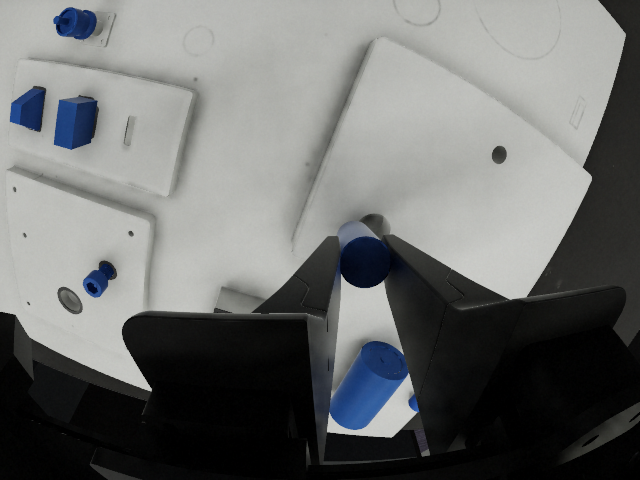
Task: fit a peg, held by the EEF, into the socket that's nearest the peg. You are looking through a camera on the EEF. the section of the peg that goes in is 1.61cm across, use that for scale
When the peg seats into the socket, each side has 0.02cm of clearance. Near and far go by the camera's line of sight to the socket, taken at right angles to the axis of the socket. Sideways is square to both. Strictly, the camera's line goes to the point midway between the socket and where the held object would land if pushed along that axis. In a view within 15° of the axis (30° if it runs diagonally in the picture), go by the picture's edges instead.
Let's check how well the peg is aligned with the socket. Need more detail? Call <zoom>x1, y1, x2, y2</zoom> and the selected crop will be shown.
<zoom>260, 180, 440, 360</zoom>
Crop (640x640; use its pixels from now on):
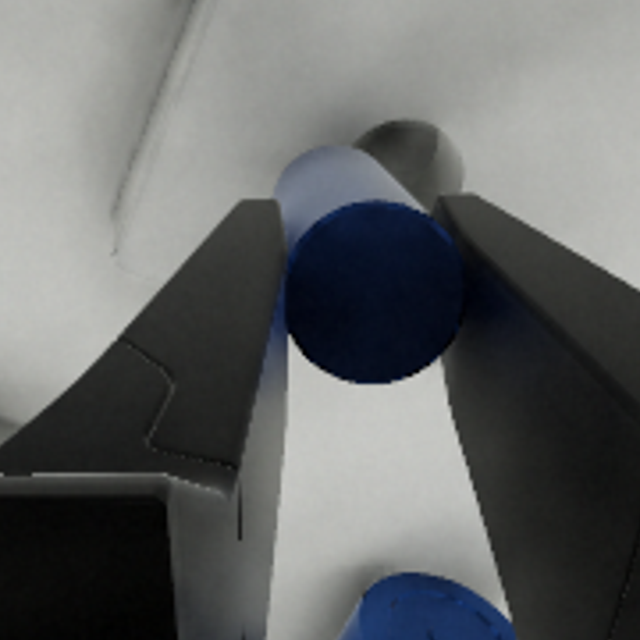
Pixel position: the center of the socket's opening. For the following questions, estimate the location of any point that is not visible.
(401, 180)
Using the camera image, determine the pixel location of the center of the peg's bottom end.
(333, 206)
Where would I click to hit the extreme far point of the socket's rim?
(422, 233)
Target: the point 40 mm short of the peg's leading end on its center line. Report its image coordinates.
(368, 270)
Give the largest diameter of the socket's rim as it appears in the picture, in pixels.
128 px
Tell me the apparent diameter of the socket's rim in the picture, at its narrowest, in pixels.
113 px
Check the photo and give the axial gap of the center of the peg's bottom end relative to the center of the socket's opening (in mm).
3.2 mm
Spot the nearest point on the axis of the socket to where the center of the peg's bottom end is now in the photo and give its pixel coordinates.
(406, 191)
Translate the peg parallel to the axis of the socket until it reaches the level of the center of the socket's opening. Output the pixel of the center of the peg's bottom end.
(329, 196)
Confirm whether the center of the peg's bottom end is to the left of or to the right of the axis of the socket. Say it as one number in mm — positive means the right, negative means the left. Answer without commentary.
-9.4
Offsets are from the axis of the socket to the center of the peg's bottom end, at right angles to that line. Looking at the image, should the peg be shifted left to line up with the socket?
No
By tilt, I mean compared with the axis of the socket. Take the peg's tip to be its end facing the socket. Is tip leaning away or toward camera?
away
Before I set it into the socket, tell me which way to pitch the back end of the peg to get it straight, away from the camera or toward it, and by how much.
Away from the camera by 18°
